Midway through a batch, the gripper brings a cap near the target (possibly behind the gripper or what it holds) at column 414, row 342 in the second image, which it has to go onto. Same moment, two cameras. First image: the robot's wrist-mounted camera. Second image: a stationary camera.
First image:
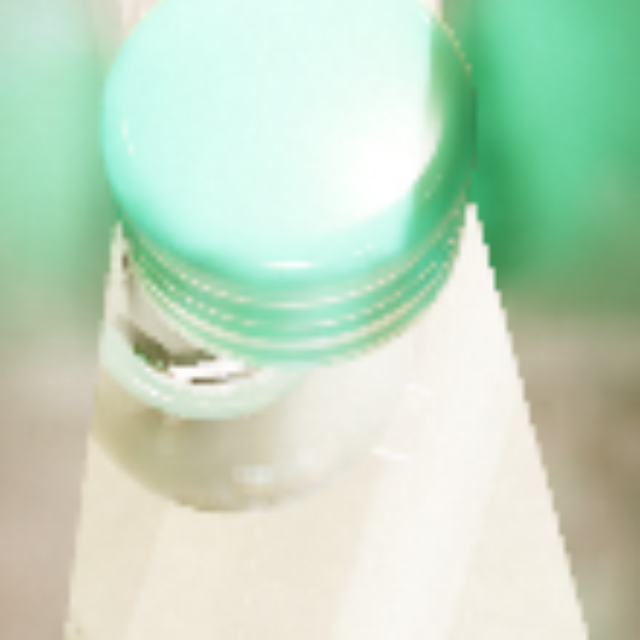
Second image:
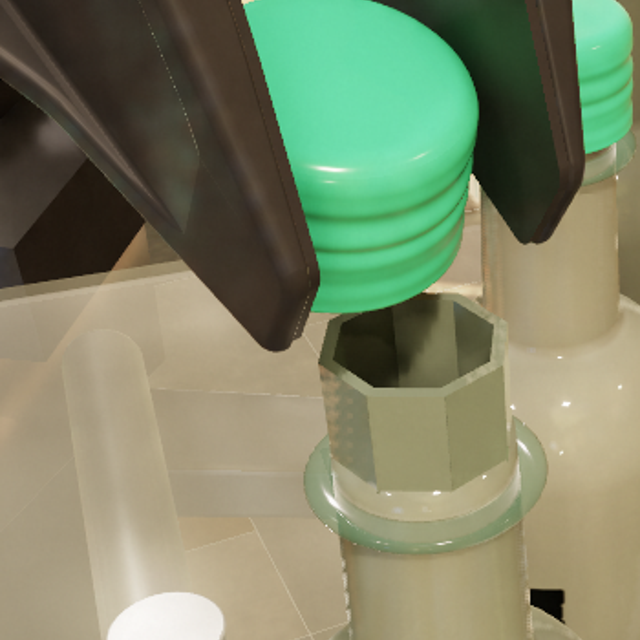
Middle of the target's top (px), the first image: [198, 257]
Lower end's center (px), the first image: [292, 211]
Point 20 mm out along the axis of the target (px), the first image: [179, 217]
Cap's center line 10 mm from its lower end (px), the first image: [289, 146]
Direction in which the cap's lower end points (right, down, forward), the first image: [0.06, 0.44, 0.90]
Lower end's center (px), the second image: [325, 214]
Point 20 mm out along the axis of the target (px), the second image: [398, 170]
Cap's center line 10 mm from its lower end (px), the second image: [330, 132]
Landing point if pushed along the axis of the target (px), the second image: [346, 373]
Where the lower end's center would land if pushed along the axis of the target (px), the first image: [294, 249]
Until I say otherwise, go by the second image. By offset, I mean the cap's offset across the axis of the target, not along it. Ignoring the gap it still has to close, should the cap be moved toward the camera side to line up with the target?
No
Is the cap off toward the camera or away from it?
toward
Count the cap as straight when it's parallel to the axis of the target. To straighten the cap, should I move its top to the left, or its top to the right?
Top to the left
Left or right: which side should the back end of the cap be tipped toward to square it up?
Left
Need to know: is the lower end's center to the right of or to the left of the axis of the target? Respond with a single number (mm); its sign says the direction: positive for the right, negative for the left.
-7.2
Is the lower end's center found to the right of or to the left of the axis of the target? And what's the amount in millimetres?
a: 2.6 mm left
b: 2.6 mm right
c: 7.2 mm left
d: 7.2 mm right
c
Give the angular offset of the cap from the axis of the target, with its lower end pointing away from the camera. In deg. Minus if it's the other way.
14
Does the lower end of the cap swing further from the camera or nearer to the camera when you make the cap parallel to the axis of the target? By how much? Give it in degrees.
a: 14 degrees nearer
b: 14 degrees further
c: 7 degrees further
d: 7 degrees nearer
a
